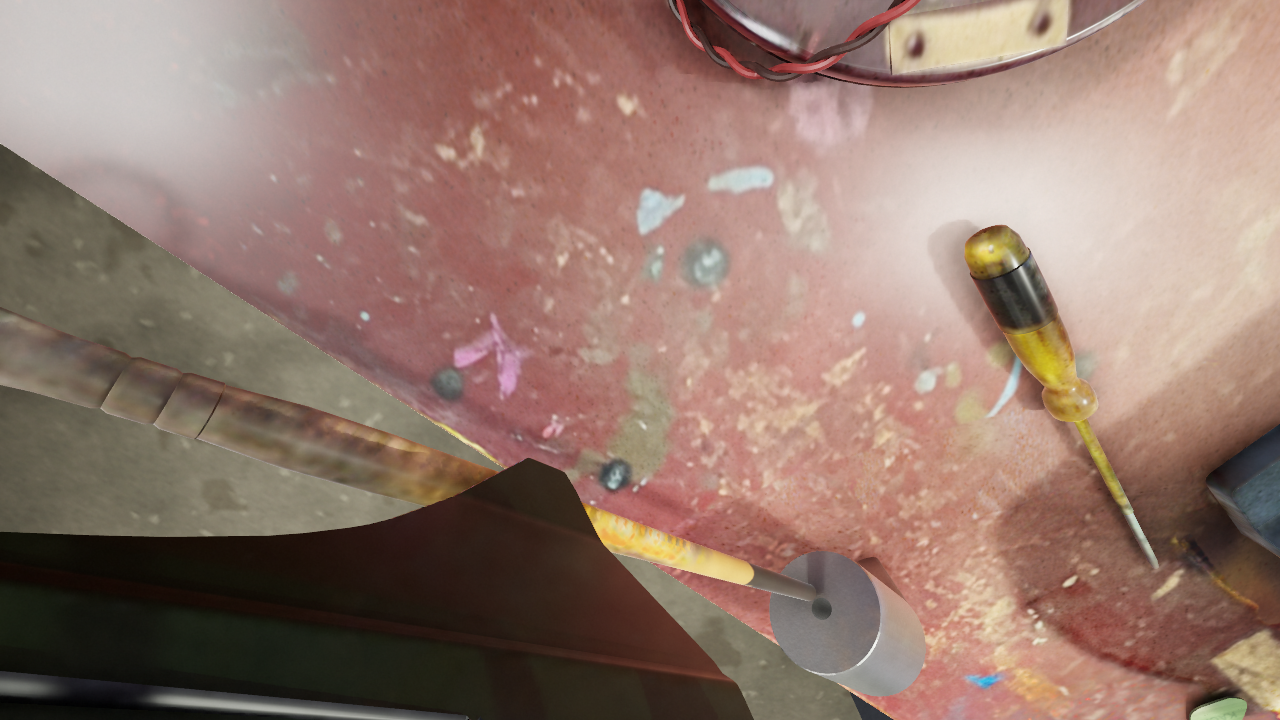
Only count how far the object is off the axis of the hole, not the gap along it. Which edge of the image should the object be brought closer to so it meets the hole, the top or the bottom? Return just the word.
bottom
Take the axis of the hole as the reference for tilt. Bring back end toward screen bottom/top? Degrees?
Toward screen top, 7°
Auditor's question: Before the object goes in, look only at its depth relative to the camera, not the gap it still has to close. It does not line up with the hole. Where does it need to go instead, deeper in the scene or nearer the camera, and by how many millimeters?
Nearer the camera, 4.7 mm
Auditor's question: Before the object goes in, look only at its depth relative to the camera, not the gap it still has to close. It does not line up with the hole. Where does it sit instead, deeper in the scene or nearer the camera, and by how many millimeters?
Deeper in the scene, 4.7 mm
